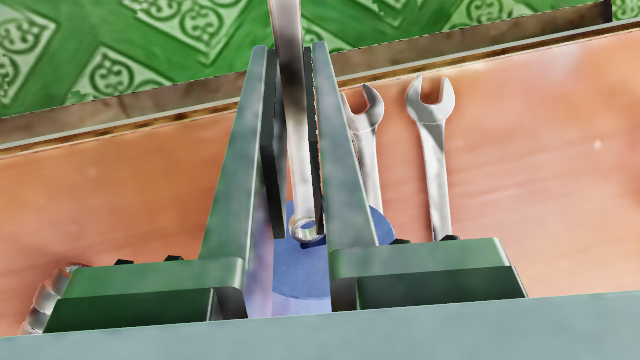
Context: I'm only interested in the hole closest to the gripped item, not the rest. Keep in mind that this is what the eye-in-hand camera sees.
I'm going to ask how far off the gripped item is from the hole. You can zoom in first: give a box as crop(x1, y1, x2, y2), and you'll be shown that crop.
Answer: crop(210, 110, 410, 310)
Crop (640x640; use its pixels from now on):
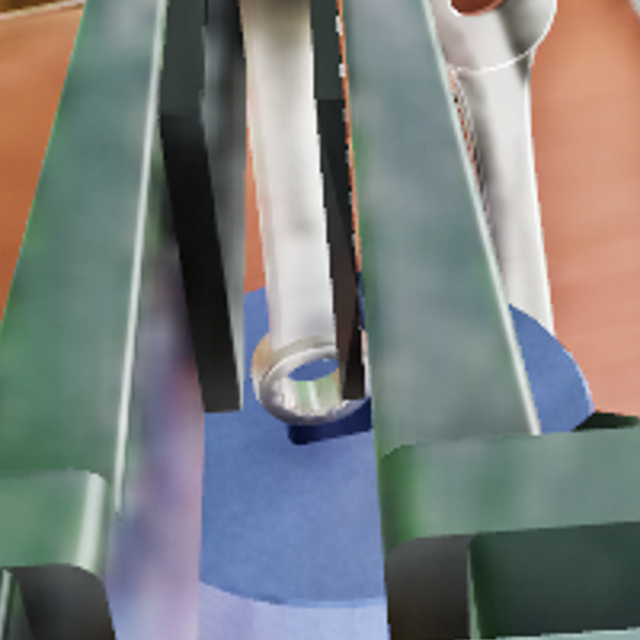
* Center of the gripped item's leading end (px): (319, 411)
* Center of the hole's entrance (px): (348, 417)
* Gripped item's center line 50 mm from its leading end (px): (282, 95)
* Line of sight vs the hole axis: 48°
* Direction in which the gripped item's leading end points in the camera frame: [0.06, 0.73, 0.68]
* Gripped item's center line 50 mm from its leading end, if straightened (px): (277, 61)
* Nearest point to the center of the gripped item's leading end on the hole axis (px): (347, 406)
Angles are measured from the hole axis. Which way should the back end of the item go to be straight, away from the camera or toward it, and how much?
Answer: Away from the camera, 7 degrees.
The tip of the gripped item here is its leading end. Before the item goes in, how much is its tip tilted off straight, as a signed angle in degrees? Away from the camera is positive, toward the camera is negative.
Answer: +7°
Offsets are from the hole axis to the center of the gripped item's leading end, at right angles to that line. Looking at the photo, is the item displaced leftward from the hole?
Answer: Yes
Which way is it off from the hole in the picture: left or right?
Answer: Left
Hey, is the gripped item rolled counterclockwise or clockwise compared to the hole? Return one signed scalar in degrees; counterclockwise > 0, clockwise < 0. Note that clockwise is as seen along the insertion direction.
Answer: -2
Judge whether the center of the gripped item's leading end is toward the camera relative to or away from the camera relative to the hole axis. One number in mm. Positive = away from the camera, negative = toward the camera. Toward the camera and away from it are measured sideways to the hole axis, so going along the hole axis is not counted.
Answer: 0
